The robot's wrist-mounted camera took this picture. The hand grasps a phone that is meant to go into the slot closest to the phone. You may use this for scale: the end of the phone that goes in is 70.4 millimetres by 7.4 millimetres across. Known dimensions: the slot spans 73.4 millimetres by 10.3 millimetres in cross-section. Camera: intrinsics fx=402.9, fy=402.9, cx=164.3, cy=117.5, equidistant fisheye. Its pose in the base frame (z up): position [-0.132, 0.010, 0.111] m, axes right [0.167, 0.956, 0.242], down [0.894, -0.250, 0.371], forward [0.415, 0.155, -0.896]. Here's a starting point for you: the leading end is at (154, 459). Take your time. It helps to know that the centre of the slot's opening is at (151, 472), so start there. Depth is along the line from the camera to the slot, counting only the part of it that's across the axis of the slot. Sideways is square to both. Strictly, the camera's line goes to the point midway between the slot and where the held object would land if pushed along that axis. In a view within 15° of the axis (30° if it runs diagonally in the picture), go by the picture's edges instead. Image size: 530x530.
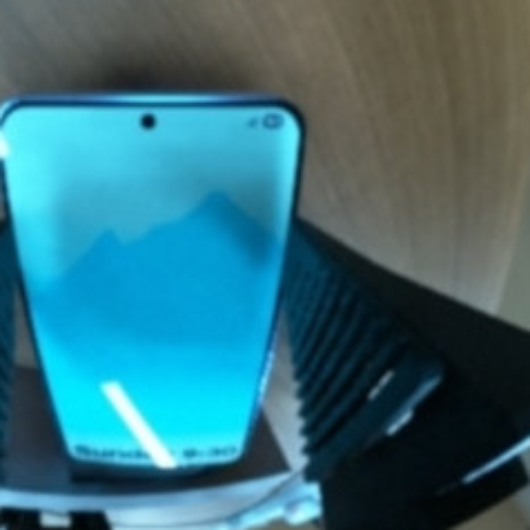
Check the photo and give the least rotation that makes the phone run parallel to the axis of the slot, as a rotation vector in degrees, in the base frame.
[5, 7, -24]

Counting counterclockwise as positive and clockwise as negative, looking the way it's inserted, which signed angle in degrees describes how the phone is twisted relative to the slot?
-14.9°

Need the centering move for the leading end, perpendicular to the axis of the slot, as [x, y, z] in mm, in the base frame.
[2.7, 3.6, 1.3]

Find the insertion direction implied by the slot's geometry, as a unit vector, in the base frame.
[0.80, -0.60, 0.00]
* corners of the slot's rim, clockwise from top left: (67, 460), (216, 457), (222, 475), (70, 482)
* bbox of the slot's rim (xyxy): [67, 457, 222, 482]
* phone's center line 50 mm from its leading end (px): (153, 392)
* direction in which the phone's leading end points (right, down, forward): [-0.01, 0.97, 0.23]
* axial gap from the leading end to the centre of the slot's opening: 13.7 mm
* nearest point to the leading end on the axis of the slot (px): (165, 461)
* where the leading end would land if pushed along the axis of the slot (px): (141, 470)
